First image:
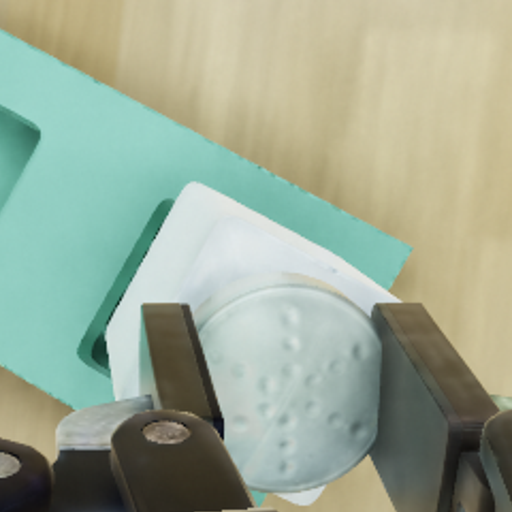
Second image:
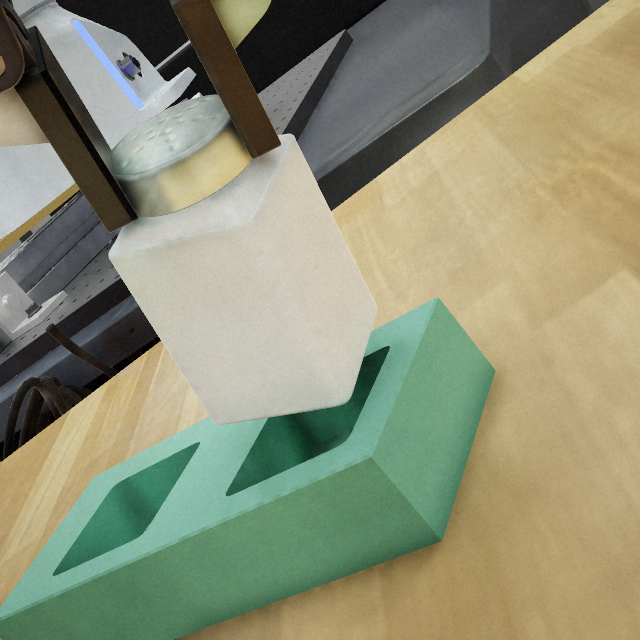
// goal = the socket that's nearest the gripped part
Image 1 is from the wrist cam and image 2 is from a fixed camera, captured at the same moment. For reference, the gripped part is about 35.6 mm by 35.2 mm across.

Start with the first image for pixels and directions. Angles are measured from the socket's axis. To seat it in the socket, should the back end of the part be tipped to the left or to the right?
left

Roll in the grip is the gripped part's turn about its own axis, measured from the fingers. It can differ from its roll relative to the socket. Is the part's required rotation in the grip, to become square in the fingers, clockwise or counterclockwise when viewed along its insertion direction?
Counterclockwise

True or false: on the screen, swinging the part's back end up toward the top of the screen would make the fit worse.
False

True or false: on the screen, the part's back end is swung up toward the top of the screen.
False

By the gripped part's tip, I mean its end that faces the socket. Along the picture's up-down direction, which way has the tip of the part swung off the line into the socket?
Upward

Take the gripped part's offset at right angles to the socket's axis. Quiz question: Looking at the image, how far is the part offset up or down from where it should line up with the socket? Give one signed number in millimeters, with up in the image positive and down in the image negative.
+4 mm

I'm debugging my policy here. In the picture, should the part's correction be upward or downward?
Downward

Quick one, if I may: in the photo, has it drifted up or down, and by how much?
Up, 4 mm

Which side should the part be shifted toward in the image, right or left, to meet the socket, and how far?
Left, 6 mm

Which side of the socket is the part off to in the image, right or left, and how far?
Right, 6 mm

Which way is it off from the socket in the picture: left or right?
Right
